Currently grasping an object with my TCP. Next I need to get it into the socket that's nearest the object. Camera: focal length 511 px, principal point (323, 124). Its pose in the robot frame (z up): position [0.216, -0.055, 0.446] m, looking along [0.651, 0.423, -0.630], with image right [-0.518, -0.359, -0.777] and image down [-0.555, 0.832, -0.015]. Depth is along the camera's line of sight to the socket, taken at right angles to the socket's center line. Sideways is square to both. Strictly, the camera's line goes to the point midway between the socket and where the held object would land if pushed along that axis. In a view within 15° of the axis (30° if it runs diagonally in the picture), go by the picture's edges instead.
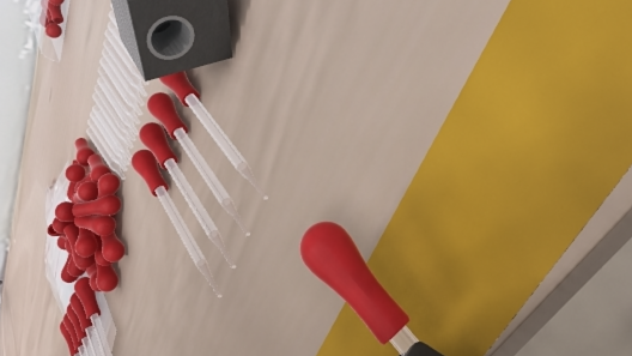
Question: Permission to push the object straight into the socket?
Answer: Not yet. Tilt the object's tail end 4° left and 21° towards the camera, pivoting on its leading end. Then push it straight in.
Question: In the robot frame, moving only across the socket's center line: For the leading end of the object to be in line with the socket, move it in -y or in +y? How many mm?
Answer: -y, 0.3 mm
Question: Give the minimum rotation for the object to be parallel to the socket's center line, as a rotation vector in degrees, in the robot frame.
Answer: [0, 18, 12]
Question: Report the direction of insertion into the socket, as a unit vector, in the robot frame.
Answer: [1.00, 0.00, 0.00]
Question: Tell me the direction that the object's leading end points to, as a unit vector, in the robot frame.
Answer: [0.93, -0.20, 0.31]
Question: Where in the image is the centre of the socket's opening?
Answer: (171, 38)
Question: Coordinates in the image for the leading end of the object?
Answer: (309, 228)
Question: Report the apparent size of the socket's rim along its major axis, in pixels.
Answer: 40 px
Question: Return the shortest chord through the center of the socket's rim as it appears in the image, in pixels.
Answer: 35 px
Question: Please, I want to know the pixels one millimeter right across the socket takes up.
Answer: 2.2
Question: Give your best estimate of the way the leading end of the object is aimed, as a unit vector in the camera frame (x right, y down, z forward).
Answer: [-0.65, -0.69, 0.32]
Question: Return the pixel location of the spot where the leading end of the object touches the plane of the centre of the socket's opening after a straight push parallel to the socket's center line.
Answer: (171, 39)
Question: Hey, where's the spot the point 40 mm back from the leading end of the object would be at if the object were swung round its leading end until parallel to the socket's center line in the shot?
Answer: (390, 339)
